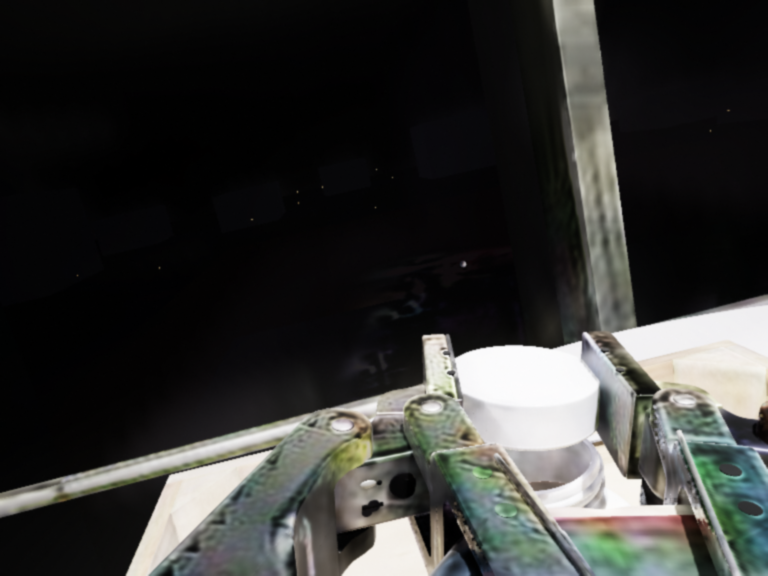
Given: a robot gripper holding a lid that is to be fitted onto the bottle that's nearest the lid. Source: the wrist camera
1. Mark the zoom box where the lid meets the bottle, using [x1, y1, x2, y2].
[390, 286, 680, 576]
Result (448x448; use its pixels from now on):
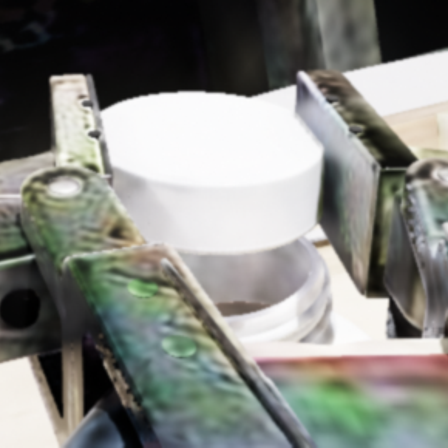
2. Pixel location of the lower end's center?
(200, 195)
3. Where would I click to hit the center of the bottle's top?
(219, 264)
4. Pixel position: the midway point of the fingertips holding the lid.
(190, 122)
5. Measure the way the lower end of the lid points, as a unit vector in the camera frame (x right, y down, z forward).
[0.04, 0.97, 0.26]
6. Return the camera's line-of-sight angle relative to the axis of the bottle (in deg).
59
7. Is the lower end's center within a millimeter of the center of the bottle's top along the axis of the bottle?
no
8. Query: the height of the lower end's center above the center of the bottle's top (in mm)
15.4
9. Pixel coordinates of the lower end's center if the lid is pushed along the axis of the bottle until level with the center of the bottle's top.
(213, 274)
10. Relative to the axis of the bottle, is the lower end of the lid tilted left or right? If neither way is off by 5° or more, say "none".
left
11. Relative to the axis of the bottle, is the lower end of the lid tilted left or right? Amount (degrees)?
9° left
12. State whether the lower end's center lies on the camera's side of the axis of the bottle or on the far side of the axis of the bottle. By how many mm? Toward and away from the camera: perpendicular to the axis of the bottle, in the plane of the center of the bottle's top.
3.2 mm to the camera's side
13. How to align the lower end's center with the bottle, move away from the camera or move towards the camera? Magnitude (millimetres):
3.2 mm away
